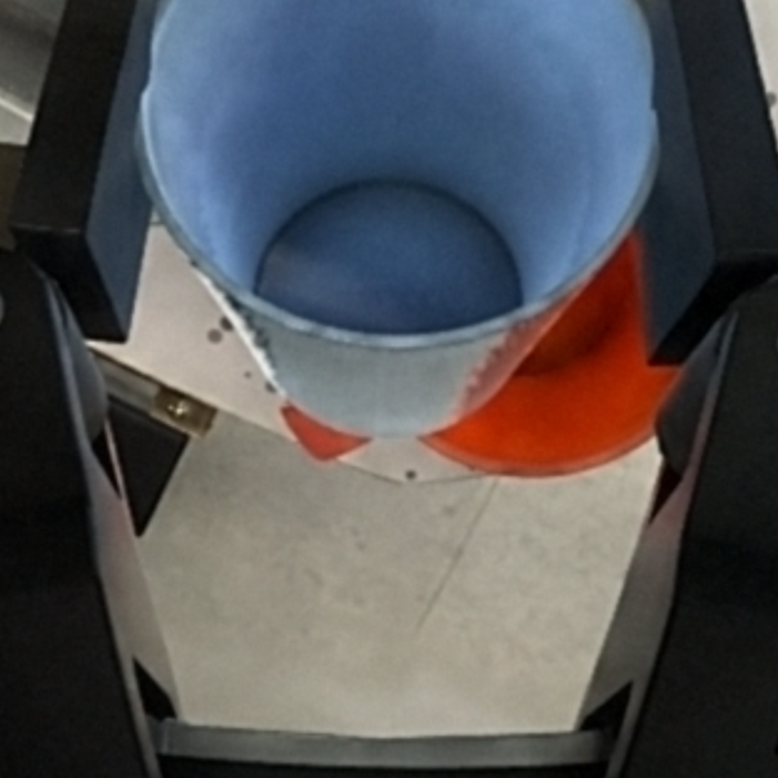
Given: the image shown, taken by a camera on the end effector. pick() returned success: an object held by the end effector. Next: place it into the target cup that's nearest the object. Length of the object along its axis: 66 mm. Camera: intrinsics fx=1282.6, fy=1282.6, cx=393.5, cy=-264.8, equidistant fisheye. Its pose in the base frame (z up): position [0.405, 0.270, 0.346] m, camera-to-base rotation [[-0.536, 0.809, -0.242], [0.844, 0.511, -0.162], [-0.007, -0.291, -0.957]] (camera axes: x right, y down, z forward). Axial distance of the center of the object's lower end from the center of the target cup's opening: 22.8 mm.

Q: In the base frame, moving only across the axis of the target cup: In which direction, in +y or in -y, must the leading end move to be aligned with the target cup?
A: +y
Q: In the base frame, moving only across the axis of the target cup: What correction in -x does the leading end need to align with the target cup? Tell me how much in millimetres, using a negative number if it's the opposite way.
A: +10
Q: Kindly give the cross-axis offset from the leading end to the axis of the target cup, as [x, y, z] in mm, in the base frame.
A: [-10.0, 21.0, 0.0]
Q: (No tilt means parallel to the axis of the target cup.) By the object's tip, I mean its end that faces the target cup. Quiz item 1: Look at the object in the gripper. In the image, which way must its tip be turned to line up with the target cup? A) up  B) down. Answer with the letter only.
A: A
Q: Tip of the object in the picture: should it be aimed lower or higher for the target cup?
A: higher
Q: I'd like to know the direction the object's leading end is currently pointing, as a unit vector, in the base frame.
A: [0.39, 0.21, -0.90]
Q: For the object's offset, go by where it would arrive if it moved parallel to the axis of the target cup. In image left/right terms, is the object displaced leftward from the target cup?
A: Yes
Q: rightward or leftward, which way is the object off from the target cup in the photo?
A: leftward
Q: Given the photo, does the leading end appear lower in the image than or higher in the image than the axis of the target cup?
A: Higher
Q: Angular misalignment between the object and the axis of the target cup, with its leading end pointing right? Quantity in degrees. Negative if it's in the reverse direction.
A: -2
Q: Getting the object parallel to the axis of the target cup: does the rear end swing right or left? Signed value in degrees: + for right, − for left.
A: -2
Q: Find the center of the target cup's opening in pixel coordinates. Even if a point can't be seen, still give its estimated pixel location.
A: [541, 299]
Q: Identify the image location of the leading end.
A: [387, 305]
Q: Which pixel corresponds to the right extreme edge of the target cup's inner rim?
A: [716, 290]
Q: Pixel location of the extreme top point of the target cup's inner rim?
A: [541, 125]
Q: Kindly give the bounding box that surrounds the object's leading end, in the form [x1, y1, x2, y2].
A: [245, 178, 528, 441]
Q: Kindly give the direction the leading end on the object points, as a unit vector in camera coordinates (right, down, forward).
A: [-0.02, 0.68, 0.73]
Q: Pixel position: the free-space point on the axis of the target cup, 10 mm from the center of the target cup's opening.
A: [549, 308]
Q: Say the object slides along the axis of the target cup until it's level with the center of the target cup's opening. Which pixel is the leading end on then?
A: [389, 283]
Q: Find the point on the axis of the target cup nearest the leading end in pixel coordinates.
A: [559, 322]
